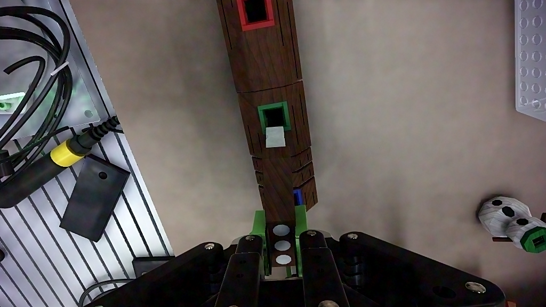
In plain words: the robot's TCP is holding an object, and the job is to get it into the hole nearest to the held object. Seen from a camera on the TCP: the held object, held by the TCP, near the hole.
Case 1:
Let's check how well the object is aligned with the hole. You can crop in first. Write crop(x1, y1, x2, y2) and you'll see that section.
crop(220, 90, 320, 190)
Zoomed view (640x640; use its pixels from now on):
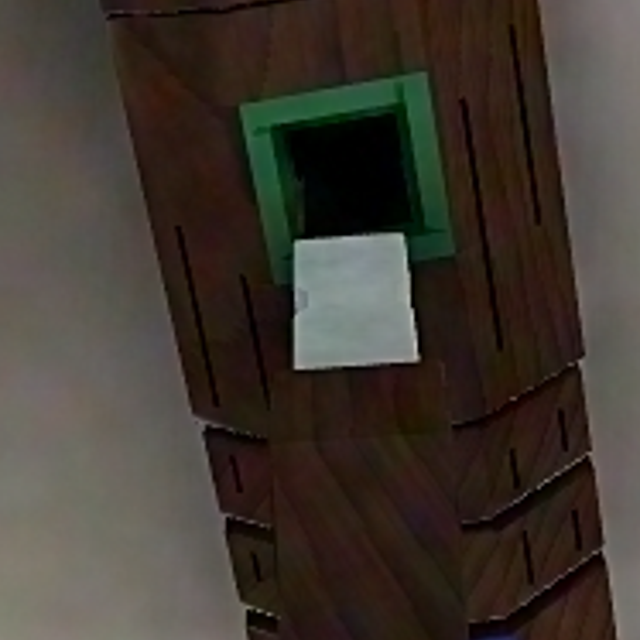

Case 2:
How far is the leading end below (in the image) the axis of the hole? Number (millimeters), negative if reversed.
9.2

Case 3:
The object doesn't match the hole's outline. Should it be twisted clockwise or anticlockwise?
anticlockwise

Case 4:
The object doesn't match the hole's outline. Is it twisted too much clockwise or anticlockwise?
clockwise

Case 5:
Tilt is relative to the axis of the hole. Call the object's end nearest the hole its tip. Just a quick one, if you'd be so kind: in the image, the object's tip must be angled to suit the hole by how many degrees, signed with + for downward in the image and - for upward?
+13°

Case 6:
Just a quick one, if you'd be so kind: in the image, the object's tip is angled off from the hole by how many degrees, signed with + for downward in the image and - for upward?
-13°

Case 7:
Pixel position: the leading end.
(351, 270)

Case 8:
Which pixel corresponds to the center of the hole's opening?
(348, 181)

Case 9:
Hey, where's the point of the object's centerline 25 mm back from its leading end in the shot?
(358, 392)

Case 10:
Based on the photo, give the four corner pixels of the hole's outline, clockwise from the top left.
(274, 130), (400, 107), (420, 230), (297, 252)

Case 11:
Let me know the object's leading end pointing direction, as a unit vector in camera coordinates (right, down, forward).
[-0.02, -0.55, 0.83]

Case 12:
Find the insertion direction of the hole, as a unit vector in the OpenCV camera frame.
[-0.02, -0.35, 0.94]

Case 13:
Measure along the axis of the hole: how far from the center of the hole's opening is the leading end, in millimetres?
Hard to tell when looking along the axis: roughly 0 to 13 mm. A look from the side would settle it.

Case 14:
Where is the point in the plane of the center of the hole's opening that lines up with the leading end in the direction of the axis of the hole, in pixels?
(350, 260)

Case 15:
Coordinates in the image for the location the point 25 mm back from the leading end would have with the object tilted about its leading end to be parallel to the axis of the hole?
(357, 340)
